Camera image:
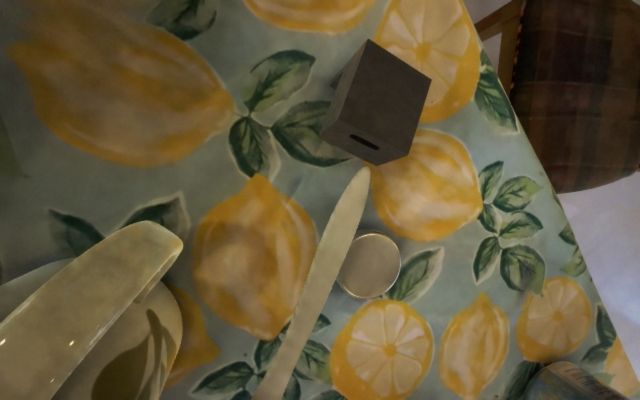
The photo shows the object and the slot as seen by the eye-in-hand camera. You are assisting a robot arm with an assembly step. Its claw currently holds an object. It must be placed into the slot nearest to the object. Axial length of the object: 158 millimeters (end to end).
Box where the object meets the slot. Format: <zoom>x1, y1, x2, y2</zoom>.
<zoom>280, 120, 440, 280</zoom>
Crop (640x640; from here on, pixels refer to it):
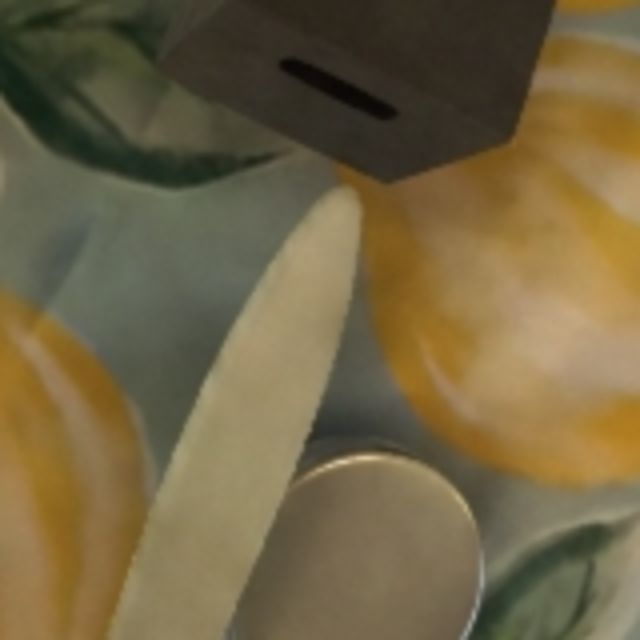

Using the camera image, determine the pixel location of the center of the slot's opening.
[338, 89]

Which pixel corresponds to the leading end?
[349, 186]

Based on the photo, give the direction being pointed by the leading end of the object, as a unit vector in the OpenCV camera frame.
[0.38, -0.92, -0.02]

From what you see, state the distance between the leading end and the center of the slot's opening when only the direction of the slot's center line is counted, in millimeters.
8 mm

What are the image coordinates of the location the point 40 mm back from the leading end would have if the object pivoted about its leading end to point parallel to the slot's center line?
[219, 571]

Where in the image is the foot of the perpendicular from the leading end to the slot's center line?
[314, 160]

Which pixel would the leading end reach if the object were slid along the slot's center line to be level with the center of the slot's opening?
[372, 118]

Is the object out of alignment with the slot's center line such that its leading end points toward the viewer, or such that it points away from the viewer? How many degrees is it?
Toward, 10.0°

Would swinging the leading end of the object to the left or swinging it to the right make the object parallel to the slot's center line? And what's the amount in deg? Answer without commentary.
Left, 3.7°

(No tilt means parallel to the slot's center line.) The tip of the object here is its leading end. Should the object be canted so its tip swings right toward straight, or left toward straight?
Left

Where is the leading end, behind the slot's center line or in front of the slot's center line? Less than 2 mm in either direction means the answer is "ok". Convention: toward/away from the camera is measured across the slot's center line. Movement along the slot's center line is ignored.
Behind

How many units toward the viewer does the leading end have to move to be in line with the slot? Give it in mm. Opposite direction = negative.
+4

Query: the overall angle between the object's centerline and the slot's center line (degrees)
10.6°
